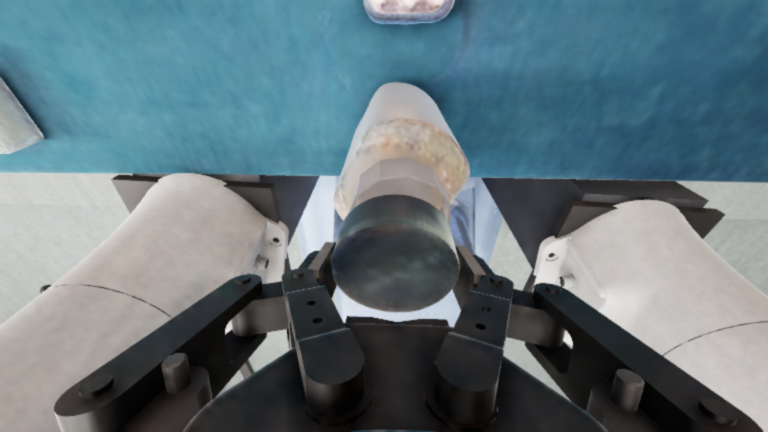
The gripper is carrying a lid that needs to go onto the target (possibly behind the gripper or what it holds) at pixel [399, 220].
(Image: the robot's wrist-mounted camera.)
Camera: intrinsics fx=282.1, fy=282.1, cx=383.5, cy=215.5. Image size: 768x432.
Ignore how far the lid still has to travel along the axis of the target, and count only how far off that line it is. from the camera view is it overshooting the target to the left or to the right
to the left
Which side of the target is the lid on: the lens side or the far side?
the far side
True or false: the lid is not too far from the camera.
False
